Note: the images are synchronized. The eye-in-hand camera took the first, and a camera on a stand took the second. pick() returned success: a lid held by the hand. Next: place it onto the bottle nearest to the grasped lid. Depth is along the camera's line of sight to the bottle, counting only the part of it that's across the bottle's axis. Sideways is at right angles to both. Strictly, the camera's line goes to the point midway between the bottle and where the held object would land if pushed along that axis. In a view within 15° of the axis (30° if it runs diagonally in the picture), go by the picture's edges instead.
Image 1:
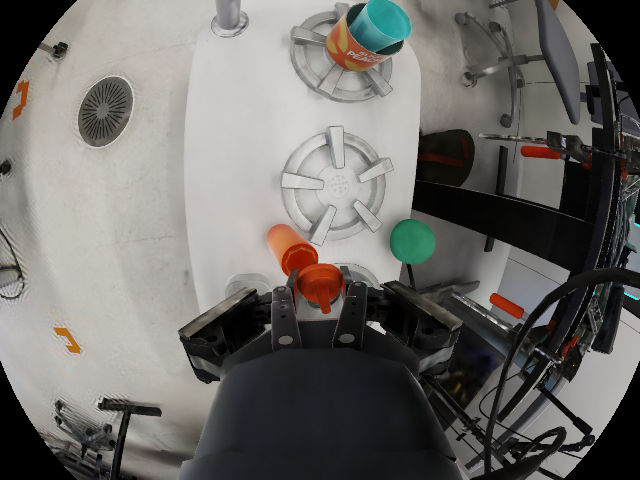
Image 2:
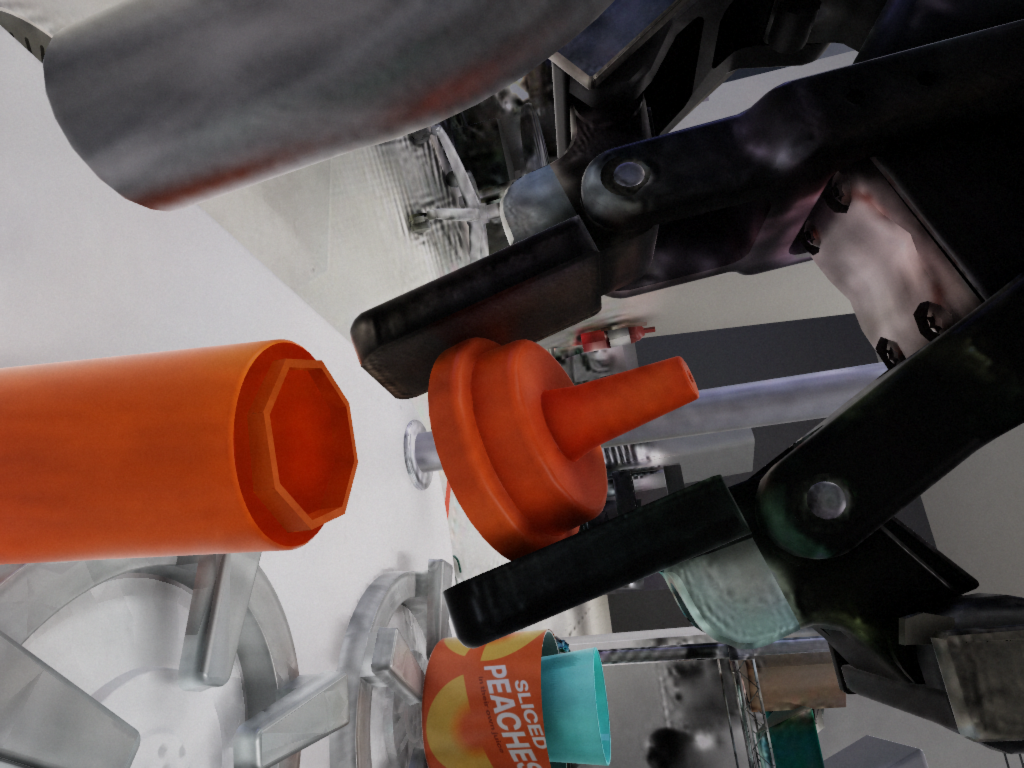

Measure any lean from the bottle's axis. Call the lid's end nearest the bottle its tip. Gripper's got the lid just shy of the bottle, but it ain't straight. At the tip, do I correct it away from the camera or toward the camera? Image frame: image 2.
Toward

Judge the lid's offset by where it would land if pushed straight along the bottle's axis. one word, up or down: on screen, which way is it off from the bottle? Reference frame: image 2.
down

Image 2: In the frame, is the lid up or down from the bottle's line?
It's down from the line in the frame.

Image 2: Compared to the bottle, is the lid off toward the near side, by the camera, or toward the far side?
Toward the near side, 3 mm.

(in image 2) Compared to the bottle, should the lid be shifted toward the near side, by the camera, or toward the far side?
Toward the far side, 3 mm.

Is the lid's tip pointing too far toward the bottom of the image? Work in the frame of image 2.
Yes

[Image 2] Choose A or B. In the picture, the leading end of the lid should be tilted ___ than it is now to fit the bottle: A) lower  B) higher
B
